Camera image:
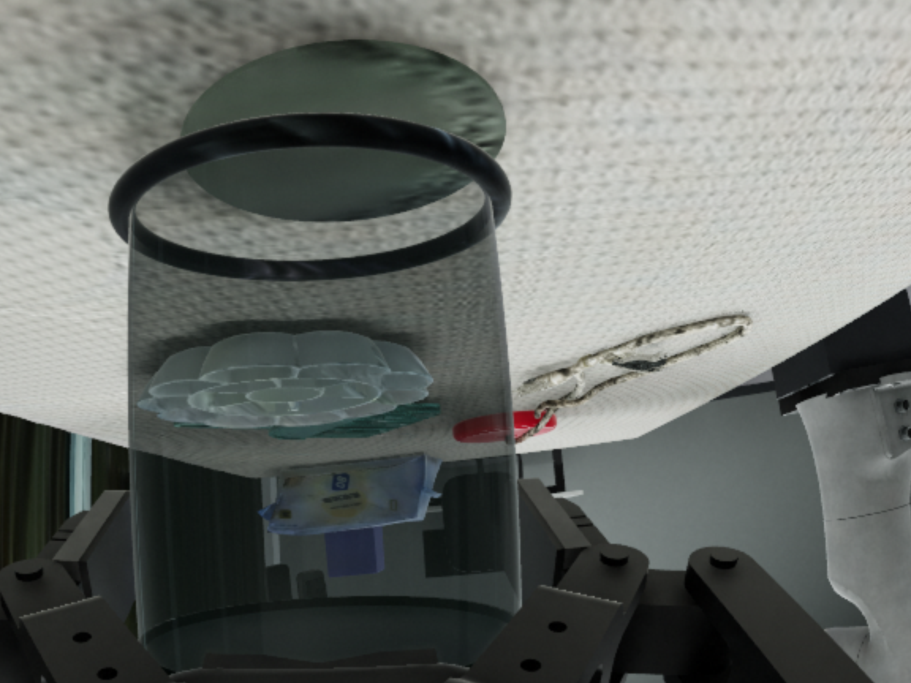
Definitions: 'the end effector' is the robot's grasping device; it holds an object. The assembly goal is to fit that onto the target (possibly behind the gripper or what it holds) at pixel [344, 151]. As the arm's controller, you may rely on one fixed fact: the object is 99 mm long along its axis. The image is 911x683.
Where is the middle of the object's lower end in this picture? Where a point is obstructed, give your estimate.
(308, 203)
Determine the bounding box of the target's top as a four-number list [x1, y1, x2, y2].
[179, 47, 507, 222]
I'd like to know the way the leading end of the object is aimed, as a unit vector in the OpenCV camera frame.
[-0.04, -0.98, 0.20]
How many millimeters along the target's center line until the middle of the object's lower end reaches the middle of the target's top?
13 mm
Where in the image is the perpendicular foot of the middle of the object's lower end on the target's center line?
(348, 201)
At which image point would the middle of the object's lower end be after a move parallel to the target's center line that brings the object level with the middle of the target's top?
(305, 154)
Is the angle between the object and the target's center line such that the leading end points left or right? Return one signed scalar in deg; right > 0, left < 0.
0.7
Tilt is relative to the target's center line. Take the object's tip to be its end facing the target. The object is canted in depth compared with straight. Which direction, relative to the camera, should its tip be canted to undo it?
Away from the camera
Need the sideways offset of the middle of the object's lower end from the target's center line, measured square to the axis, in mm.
9 mm
